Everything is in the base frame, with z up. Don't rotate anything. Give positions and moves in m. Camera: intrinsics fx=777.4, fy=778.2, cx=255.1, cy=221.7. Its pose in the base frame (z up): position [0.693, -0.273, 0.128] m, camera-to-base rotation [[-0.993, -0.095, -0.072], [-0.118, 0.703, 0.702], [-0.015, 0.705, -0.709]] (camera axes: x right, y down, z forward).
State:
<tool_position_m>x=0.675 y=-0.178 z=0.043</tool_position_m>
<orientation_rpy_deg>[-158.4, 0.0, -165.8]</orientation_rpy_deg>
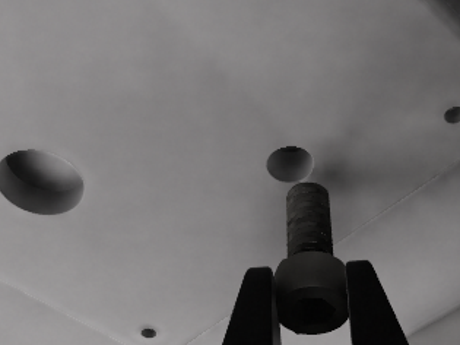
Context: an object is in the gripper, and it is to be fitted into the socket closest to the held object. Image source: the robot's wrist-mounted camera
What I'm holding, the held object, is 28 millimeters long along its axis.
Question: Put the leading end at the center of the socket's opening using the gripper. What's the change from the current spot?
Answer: x=0.004 y=-0.003 z=-0.005
